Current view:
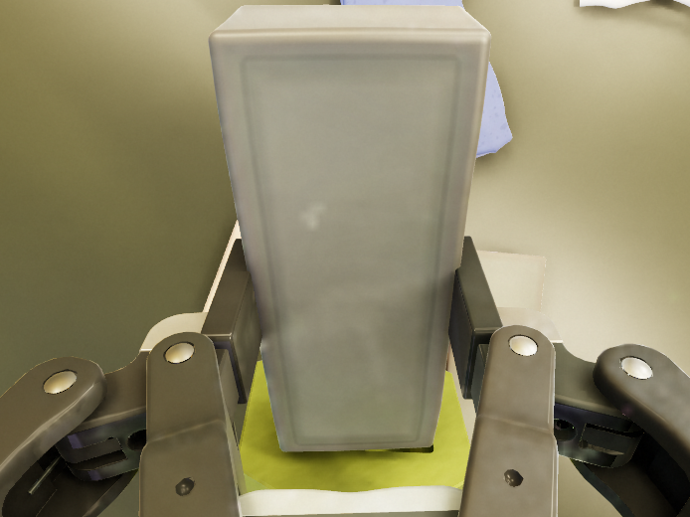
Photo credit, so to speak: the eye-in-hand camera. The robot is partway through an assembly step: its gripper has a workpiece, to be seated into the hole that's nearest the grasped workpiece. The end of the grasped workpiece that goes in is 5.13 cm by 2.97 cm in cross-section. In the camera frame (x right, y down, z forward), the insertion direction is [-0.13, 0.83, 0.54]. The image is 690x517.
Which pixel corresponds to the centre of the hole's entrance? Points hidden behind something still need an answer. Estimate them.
[358, 413]
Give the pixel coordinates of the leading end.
[356, 414]
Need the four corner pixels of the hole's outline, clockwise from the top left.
[289, 376], [422, 384], [434, 453], [281, 447]
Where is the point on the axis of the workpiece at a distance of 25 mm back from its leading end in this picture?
[356, 366]
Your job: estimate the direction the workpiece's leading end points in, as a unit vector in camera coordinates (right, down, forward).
[-0.01, 0.81, 0.59]
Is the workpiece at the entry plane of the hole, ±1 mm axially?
no
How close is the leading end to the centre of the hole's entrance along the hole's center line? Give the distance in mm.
9 mm
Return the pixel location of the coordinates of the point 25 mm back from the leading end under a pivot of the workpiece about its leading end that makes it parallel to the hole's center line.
[365, 363]
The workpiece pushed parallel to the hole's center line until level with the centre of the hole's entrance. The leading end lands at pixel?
[353, 430]
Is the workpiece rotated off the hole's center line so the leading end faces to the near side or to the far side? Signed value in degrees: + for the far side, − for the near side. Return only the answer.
4
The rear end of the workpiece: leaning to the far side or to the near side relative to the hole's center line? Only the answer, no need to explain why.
near side
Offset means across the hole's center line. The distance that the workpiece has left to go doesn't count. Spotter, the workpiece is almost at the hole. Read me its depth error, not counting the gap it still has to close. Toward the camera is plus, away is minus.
+8 mm
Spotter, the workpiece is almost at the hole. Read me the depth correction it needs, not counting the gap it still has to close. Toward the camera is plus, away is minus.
-8 mm
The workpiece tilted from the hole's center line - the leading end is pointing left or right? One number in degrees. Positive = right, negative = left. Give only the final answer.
7
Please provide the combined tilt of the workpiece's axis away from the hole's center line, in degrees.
8
